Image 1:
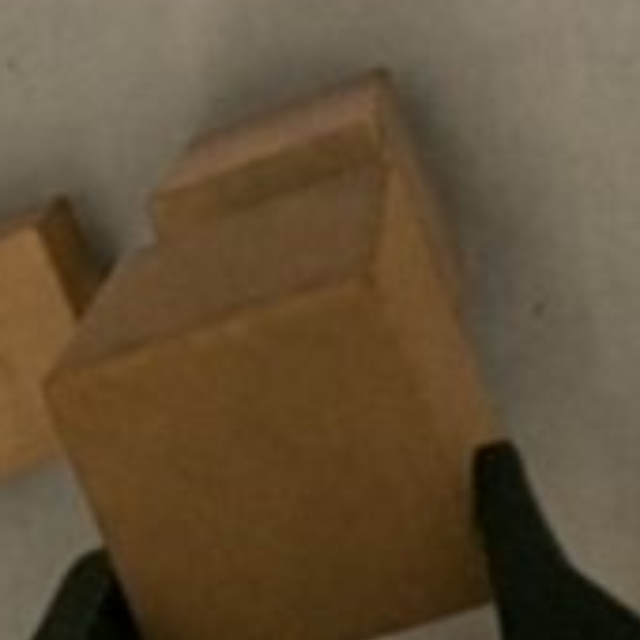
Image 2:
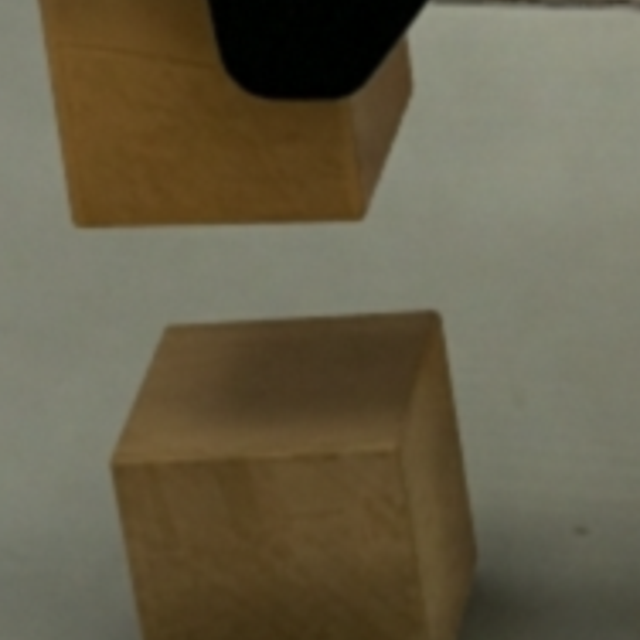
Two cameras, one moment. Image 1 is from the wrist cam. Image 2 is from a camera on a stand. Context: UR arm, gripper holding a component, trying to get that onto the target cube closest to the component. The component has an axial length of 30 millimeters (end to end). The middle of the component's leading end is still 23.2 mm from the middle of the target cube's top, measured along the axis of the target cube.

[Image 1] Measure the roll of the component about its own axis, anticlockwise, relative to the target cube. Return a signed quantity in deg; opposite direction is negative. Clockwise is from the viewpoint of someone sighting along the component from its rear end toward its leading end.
-1

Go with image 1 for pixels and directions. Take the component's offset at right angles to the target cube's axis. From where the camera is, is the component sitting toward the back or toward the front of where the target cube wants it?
front

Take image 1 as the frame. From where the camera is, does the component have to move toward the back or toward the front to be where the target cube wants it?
back

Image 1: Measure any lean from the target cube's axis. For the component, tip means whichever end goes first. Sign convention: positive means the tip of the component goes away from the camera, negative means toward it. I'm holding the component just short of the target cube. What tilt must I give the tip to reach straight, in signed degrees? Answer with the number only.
2

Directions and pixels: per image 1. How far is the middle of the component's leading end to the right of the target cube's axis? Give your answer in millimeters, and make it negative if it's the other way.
+3
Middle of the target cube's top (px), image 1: (303, 274)
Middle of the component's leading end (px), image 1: (308, 338)
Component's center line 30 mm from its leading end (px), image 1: (268, 493)
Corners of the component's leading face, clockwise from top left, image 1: (121, 251), (393, 156), (498, 426), (227, 513)
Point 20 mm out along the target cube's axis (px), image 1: (282, 340)
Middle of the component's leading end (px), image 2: (246, 160)
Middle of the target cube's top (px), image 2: (277, 381)
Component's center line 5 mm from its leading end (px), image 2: (240, 116)
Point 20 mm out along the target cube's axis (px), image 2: (248, 204)
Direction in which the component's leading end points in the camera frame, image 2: [0.10, 0.90, 0.42]
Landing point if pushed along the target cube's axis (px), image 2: (280, 365)
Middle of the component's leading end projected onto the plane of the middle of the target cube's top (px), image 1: (329, 262)
